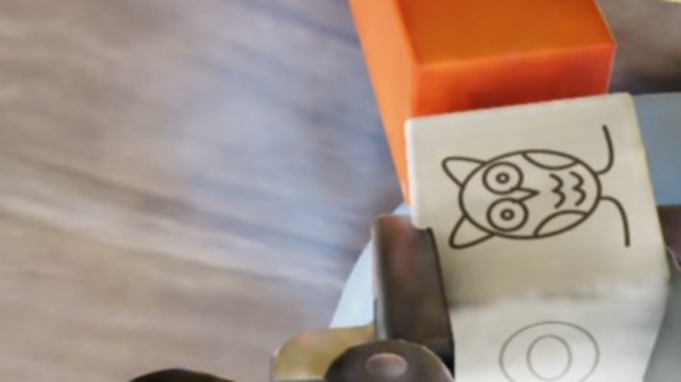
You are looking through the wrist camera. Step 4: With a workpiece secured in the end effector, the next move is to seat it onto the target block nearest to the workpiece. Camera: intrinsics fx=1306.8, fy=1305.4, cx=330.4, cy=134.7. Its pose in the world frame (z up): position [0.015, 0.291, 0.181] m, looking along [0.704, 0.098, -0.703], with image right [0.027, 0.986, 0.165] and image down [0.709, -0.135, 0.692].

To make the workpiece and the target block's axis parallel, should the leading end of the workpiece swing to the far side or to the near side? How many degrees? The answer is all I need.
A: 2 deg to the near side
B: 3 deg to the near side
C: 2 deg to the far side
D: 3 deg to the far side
D
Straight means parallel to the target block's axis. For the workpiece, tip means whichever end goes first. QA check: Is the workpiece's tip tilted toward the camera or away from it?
The tip is tilted 3° toward the camera.
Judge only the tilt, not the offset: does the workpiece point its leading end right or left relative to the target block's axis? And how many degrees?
10 deg right
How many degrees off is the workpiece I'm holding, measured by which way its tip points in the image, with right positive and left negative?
10°
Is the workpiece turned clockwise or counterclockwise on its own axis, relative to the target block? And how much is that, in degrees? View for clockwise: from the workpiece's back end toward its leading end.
10 deg counterclockwise
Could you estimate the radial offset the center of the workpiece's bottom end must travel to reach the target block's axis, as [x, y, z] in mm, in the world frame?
[-0.8, -0.3, 0.0]
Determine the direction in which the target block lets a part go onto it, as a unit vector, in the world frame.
[0.00, 0.00, -1.00]
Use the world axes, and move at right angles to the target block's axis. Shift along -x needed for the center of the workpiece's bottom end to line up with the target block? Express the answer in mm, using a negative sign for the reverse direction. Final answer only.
0.8
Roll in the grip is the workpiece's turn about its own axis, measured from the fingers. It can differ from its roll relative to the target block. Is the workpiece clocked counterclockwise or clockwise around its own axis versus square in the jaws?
Counterclockwise
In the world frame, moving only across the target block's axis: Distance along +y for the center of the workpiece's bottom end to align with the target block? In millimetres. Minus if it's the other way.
-0.3
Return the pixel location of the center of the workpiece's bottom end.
[522, 169]
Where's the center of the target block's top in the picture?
[507, 130]
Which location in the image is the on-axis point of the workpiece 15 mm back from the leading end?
[535, 259]
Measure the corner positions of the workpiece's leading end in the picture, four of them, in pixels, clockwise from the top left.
[403, 115], [631, 87], [629, 218], [428, 240]
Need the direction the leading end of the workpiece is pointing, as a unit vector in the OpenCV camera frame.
[-0.02, -0.78, 0.63]
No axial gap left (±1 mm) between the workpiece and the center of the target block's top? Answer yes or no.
No
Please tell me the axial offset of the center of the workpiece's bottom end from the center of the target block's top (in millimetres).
7.1
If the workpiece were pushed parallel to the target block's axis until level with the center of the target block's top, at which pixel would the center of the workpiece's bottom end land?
[509, 134]
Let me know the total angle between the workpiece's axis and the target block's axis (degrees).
11
